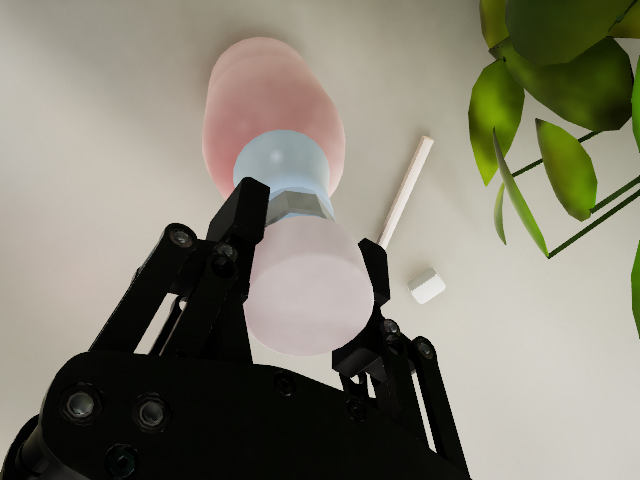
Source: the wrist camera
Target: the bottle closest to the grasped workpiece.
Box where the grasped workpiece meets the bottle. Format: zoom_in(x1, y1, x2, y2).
zoom_in(170, 90, 450, 370)
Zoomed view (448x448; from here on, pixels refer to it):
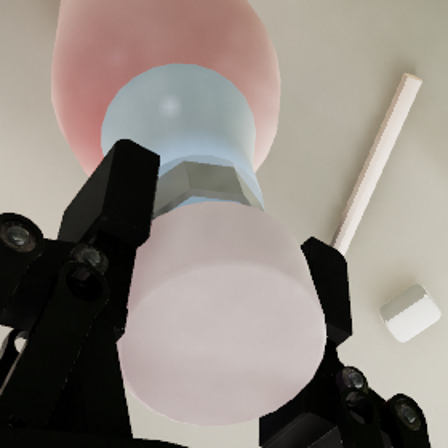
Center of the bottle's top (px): [205, 250]
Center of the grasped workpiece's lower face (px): [211, 285]
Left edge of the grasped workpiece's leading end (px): [116, 306]
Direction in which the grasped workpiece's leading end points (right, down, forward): [-0.12, -0.52, 0.85]
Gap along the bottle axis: 21.5 mm
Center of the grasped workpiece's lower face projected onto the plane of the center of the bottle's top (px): [197, 224]
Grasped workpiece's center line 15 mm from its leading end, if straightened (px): [224, 339]
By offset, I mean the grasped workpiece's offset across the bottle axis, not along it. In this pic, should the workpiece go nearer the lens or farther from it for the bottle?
Farther
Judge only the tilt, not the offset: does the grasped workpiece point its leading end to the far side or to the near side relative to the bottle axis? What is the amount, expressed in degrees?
Near side, 4.0°
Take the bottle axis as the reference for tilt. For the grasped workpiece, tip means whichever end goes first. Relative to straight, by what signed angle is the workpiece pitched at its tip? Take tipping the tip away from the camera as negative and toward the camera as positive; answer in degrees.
+4.0°
